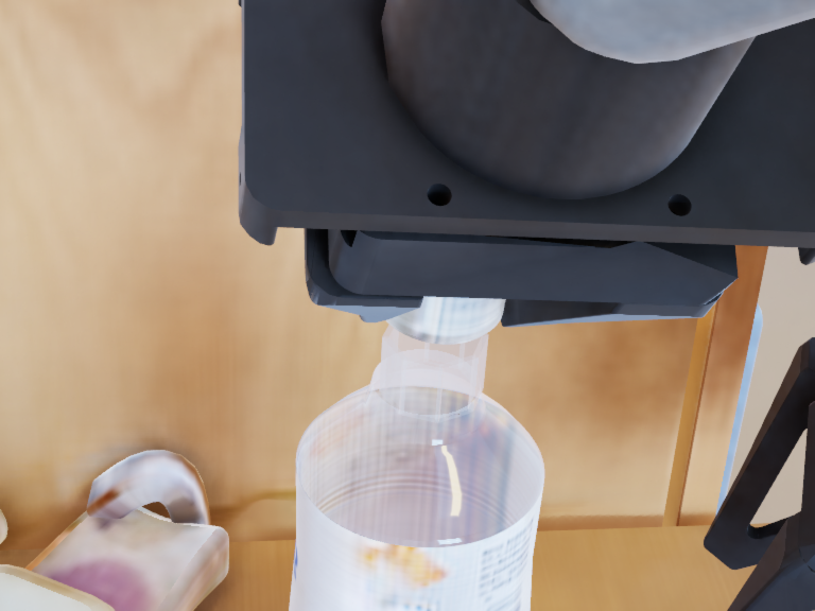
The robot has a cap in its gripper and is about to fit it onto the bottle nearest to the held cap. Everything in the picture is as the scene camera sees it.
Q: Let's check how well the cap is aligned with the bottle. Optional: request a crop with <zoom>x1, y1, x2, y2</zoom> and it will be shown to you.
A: <zoom>340, 170, 570, 400</zoom>
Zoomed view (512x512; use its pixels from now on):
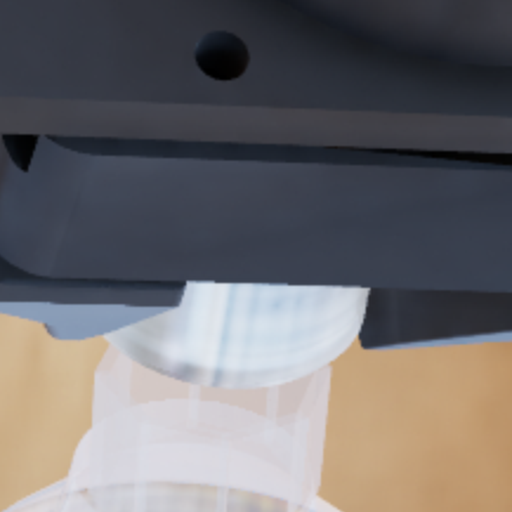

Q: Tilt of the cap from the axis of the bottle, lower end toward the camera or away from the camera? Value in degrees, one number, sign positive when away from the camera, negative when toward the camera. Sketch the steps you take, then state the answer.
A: If it were straight, the cap would be seen about 55° from end-on
It's seen about 52° from end-on
Its rear end leans 55 - 52 = 3° toward the camera, so its lower end points away from the camera
So: +3

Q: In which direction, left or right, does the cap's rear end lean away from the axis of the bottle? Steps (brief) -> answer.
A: Lower end at (216, 304)
10 mm back along its center line: (229, 226)
If it were straight, that would be at (222, 221)
The difference has a component of 7.5 px right
At about 10.17 px/mm, that's 7.5 / 10.17 = 0.7 mm
Its rear end leans asin(0.7 / 10) = 4° that way, so its lower end points left
So: Right

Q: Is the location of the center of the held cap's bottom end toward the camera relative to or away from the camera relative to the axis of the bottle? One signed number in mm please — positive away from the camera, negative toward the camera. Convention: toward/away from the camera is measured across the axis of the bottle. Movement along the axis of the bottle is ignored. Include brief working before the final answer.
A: Lower end at (216, 304), bottle at (213, 369)
Gap along the axis ≈ 8.7 mm
Pushed straight on, it lands at (210, 375)
Its miss has a component of 5.8 px toward the camera
Scale that way ≈ 5.77 px/mm
Offset = 5.8 / 5.77 = 1.0 mm
So: -1.0
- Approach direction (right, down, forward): [-0.05, 0.82, 0.57]
